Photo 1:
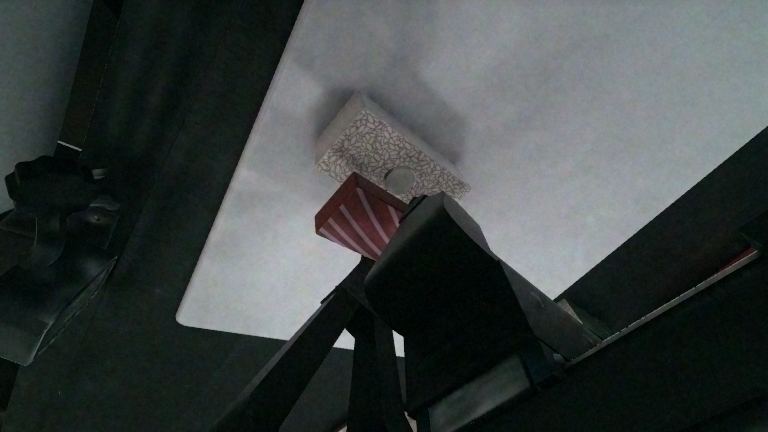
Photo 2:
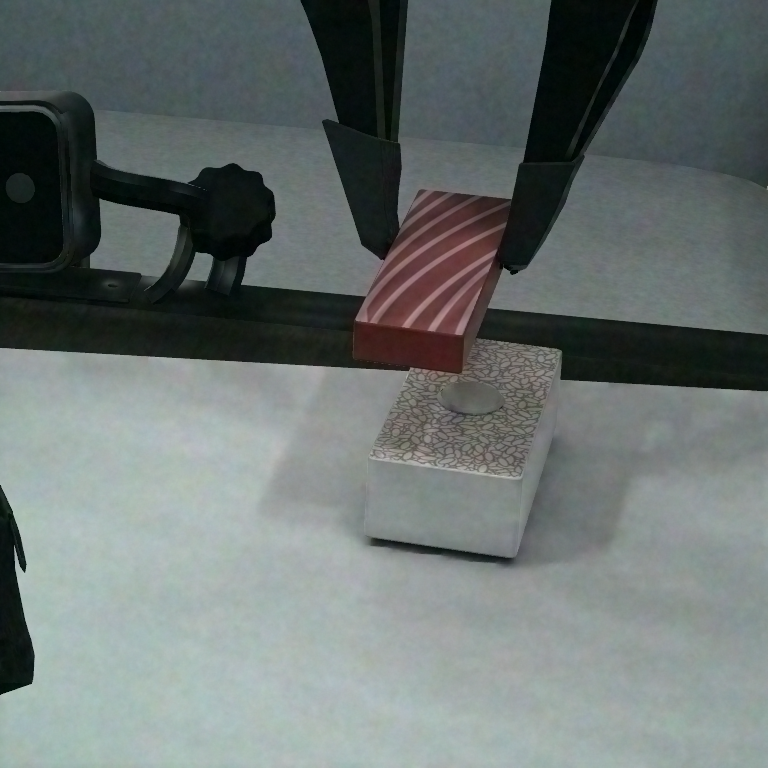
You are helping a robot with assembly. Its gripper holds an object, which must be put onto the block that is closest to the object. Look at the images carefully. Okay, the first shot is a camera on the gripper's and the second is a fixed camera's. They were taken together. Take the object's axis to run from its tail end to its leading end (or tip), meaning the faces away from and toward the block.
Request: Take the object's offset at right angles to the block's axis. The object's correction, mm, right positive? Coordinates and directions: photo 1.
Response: 6.1 mm
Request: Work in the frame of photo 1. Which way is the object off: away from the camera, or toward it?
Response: away
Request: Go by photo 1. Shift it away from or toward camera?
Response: Toward
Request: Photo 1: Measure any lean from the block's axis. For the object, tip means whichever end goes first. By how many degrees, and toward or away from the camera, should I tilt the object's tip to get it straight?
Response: 1.7 degrees, away from the camera.
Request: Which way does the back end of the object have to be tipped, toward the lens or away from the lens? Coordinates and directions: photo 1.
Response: Toward the lens
